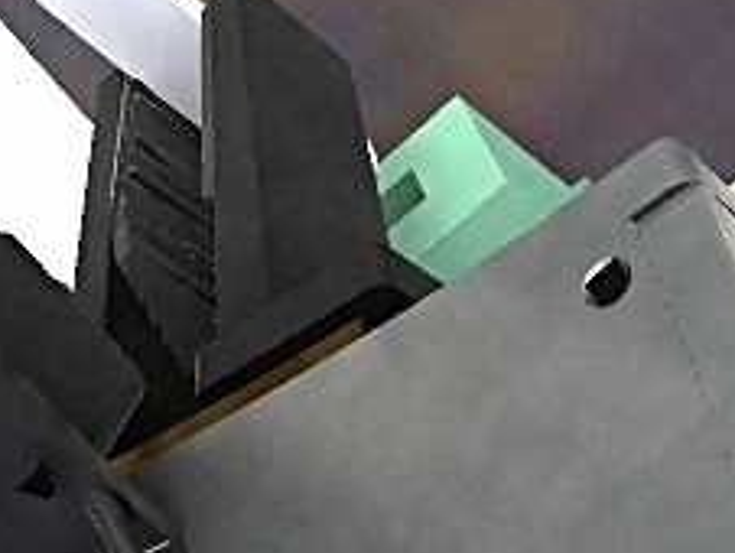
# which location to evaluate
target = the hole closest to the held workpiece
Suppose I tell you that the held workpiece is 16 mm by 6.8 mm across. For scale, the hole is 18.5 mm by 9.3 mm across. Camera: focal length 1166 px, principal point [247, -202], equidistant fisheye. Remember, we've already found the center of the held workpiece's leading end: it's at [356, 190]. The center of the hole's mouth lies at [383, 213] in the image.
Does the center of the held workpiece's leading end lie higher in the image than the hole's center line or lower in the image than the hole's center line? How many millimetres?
Higher, 0.6 mm
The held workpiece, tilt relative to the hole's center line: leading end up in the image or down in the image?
Down
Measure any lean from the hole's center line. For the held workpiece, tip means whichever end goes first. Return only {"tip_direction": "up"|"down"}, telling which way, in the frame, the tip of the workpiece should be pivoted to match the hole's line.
{"tip_direction": "up"}
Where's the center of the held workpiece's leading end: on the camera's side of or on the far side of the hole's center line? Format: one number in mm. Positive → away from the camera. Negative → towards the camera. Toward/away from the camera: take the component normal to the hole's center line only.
0.1
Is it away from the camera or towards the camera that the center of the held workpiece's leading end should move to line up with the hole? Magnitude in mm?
Towards, 0.1 mm
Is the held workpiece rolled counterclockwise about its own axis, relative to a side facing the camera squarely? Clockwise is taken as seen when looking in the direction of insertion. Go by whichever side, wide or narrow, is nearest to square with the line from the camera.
No
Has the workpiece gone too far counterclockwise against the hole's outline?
No
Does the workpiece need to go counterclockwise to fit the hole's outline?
Yes
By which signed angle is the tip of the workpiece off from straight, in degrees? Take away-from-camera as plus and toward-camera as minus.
-3.8°
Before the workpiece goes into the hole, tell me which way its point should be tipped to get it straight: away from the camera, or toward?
Away
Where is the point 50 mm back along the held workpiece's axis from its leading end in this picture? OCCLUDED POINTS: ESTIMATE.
[160, 35]
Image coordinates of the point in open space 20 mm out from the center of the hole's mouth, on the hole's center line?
[313, 164]
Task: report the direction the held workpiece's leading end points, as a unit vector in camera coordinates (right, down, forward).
[0.70, 0.66, 0.29]
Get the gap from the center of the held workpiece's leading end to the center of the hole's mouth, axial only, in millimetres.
8.4 mm
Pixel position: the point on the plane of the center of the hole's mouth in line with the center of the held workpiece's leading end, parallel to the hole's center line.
[384, 210]
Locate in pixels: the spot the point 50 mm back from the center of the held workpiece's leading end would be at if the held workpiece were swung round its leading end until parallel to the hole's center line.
[160, 48]
